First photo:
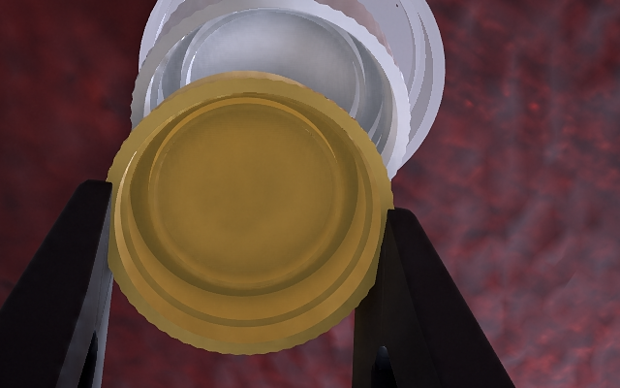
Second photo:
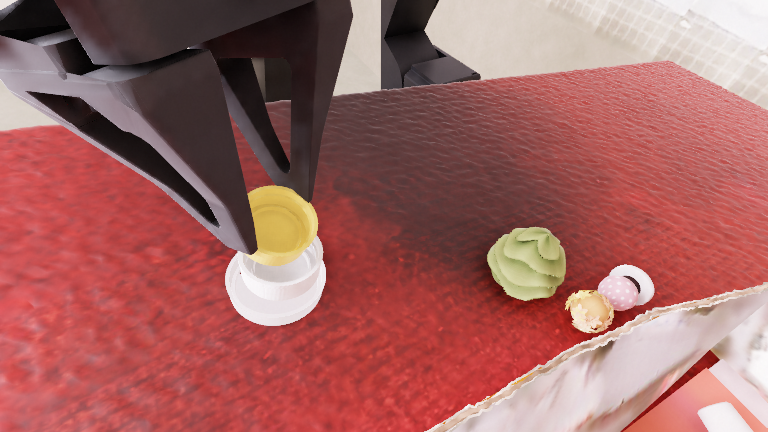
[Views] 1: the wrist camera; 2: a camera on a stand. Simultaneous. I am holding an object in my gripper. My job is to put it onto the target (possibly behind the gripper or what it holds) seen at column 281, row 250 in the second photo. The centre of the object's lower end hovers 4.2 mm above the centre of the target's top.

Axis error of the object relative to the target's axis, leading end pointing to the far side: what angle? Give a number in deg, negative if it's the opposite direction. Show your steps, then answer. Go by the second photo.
If it were straight, the object would be seen about 41° from end-on
It's seen about 28° from end-on
Its back end leans 41 - 28 = 13° to the near side, so its leading end points to the far side
Answer: 13
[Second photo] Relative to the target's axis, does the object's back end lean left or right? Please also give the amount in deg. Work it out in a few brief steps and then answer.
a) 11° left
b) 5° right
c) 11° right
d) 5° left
Leading end at [272, 233]
10 mm back along its center line: [277, 222]
If it were straight, that would be at [272, 217]
The difference has a component of 4.9 px right
At about 2.59 px/mm, that's 4.9 / 2.59 = 1.9 mm
Its back end leans asin(1.9 / 10) = 11° that way, so its leading end points left
Answer: c
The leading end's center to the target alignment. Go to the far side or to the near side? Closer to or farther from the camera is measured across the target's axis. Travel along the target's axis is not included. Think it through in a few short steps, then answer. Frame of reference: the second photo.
The second photo: leading end at [272, 233], target at [281, 250]
The first photo: leading end at [245, 189], target at [271, 129]
Let g be the gap along the axis, d the offset away from the second photo's camera, and s the offset to the right in the second photo
s ≈ -3.4 mm
In the second photo it looks 7.3 mm out along the axis: 0.62 g + 0.79 d + 0.01 s = 7.3
In the first photo it looks -2.8 mm across the axis (right is positive): -0.81 d - 0.59 s = -2.8
Solving: g = 4.3 mm, d = 5.9 mm
Answer: near side
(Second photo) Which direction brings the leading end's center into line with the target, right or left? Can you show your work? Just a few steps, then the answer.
Leading end at [272, 233], target at [281, 250]
Gap along the axis ≈ 4.2 mm
Pushed straight on, it lands at [273, 240]
Its miss has a component of 8.3 px left
Scale that way ≈ 2.44 px/mm
Offset = 8.3 / 2.44 = 3.4 mm
Answer: right
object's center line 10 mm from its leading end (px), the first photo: [249, 215]
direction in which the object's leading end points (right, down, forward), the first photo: [-0.12, -0.30, 0.95]
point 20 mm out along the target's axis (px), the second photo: [281, 218]
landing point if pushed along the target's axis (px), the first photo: [247, 170]
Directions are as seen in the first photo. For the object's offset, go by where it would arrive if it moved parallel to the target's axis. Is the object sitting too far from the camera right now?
Yes
